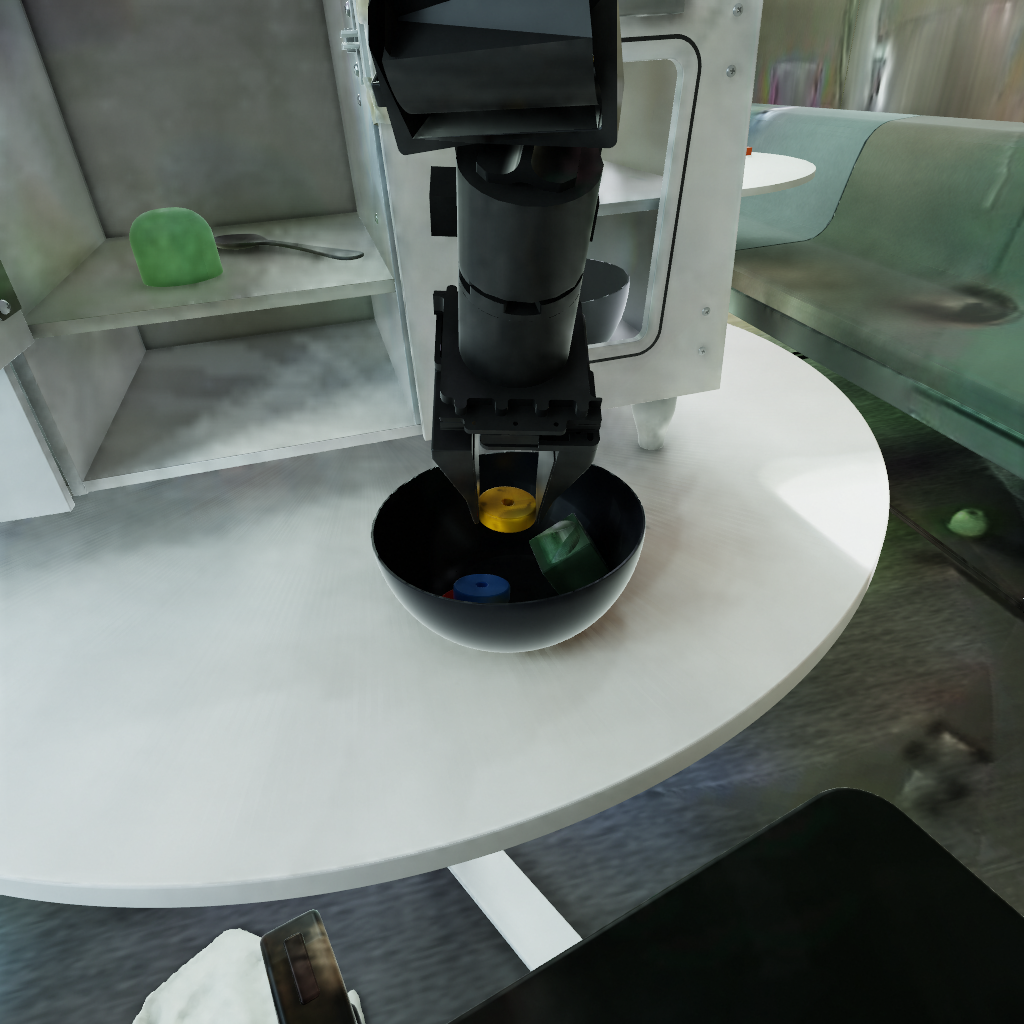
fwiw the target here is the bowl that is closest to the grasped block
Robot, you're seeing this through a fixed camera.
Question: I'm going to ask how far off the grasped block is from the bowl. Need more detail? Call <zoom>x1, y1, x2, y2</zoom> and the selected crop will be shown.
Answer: <zoom>230, 260, 760, 790</zoom>
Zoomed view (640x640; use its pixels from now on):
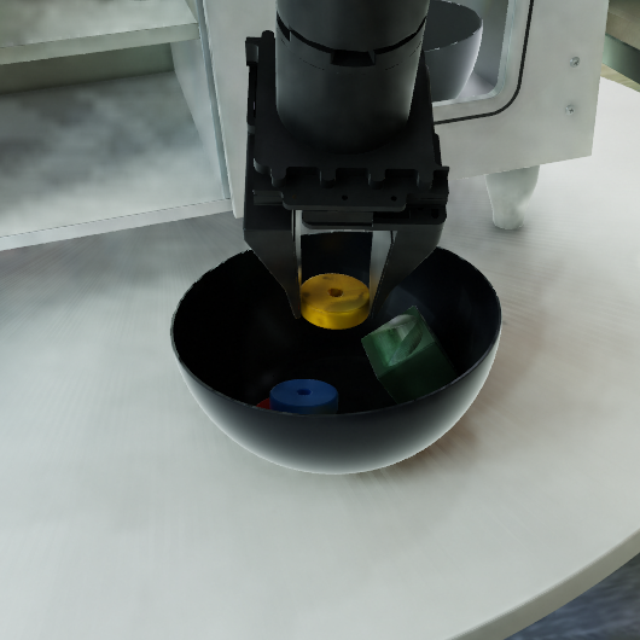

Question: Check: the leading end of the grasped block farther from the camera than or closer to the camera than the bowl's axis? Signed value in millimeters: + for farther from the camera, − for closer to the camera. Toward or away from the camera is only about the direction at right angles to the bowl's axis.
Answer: -8.3

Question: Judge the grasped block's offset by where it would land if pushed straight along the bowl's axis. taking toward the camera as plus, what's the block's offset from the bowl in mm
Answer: +8.3 mm

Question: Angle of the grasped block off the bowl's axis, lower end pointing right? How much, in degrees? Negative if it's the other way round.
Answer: -7

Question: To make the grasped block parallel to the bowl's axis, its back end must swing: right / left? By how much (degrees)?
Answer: Left, 7°
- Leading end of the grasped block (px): (334, 309)
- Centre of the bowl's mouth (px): (335, 308)
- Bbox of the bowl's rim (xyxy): [173, 232, 497, 414]
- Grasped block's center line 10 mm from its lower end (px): (335, 292)
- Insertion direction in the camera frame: [0.05, 0.84, 0.55]
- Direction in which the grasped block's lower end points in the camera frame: [-0.07, 0.81, 0.58]
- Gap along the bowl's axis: 5.3 mm
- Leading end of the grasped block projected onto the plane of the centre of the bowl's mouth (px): (334, 317)
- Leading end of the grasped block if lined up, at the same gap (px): (334, 300)
